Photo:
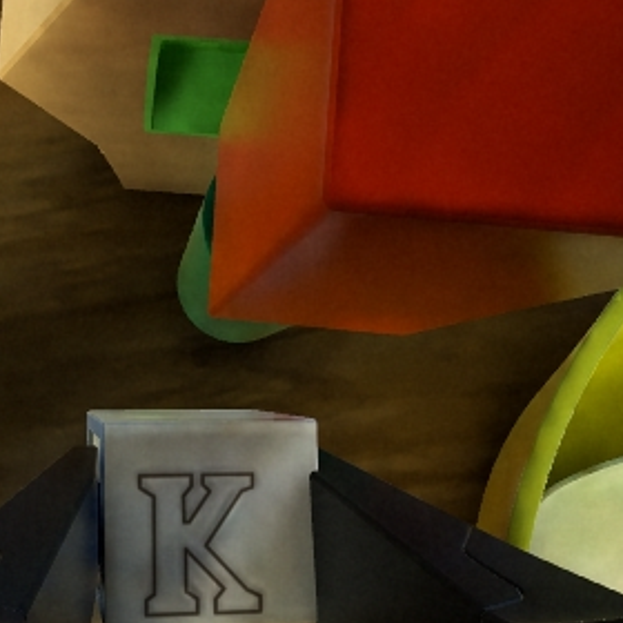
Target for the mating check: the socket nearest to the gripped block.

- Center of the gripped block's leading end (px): [188, 413]
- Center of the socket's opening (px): [251, 97]
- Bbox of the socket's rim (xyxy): [150, 38, 387, 142]
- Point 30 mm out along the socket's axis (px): [237, 282]
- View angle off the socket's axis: 65 degrees
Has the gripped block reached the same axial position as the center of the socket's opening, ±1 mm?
No
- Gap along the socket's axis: 51 mm
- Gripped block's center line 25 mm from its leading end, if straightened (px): [175, 573]
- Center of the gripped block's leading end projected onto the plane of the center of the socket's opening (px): [212, 98]
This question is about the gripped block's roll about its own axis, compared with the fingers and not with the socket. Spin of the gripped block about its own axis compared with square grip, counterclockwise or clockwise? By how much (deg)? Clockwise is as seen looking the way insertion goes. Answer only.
Clockwise, 7 degrees
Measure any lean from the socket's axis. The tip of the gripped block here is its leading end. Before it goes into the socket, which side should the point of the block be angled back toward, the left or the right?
It should be angled back toward the right.
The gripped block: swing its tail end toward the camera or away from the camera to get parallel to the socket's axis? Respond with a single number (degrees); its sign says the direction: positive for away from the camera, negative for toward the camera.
-3
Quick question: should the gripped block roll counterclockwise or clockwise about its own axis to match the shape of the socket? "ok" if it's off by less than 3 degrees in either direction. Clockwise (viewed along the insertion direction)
Counterclockwise
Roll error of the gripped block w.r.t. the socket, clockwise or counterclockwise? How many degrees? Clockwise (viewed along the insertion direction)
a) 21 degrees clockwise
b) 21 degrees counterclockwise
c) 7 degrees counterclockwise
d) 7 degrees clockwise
d
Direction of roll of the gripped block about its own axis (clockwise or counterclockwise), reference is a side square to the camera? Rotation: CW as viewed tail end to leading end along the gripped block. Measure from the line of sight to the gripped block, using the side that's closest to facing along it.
Clockwise
